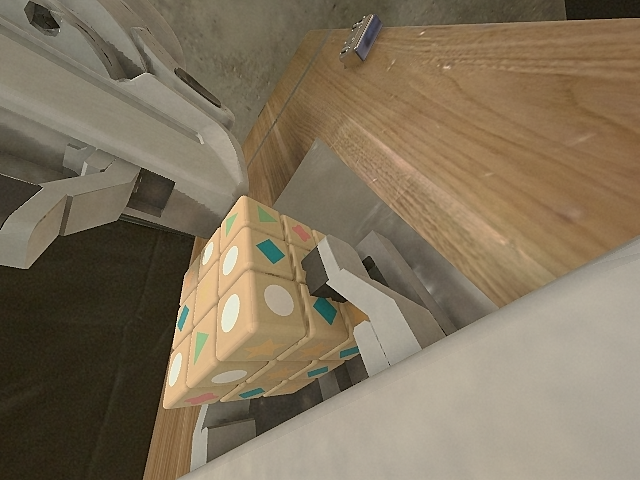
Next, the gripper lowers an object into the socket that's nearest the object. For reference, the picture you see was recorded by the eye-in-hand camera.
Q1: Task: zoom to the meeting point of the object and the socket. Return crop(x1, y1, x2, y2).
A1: crop(180, 130, 530, 480)
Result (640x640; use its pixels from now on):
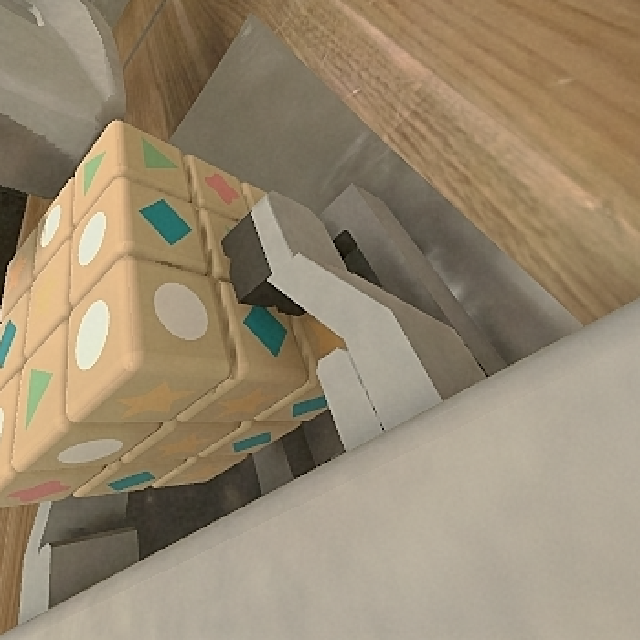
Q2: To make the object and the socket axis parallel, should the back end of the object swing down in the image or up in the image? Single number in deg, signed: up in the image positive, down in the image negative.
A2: +1
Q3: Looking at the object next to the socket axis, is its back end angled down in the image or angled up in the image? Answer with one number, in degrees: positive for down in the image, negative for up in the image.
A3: +1
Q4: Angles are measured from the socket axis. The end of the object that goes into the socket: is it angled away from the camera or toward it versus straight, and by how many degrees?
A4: Away from the camera, 3°
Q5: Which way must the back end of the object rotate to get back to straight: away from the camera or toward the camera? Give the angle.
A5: Away from the camera, 3°
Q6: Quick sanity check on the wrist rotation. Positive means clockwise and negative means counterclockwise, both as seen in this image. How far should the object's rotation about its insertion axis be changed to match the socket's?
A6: -3°
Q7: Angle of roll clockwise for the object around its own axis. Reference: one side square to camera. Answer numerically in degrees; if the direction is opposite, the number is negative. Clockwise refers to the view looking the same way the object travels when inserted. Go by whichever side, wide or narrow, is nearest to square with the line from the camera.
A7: -36
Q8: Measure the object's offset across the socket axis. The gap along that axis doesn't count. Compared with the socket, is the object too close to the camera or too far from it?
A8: Too close
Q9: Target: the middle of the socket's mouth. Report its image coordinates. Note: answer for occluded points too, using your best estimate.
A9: (321, 345)
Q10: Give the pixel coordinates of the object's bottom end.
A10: (249, 332)
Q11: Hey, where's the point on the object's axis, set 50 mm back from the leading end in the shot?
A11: (76, 301)
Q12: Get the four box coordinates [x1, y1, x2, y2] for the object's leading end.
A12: [178, 200, 370, 482]
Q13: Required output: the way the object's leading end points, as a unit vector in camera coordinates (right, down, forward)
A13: [0.71, 0.33, 0.63]
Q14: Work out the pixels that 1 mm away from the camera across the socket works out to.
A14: 2.3
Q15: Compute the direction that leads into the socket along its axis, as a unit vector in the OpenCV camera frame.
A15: [0.74, 0.34, 0.58]
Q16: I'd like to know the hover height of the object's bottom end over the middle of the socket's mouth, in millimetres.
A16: 34.7 mm
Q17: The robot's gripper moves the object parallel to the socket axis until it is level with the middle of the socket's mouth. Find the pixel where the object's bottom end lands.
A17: (328, 348)
